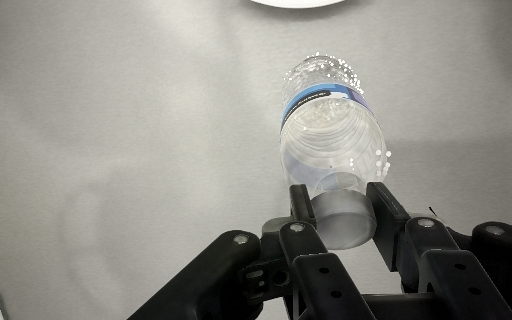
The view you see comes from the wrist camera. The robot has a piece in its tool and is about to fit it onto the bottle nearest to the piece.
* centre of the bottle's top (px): (342, 204)
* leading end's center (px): (337, 209)
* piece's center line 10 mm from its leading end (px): (340, 229)
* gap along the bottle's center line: 10.5 mm
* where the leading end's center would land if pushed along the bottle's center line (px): (334, 196)
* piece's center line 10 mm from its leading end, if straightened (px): (339, 223)
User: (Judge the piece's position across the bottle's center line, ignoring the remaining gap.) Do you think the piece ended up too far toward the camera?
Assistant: Yes
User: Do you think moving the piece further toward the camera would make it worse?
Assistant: Yes
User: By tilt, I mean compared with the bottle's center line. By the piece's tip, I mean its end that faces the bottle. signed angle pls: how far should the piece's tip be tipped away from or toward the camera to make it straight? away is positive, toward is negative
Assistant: +21°
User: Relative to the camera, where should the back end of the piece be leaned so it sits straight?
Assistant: Toward the camera
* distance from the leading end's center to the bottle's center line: 5.6 mm
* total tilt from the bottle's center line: 21°
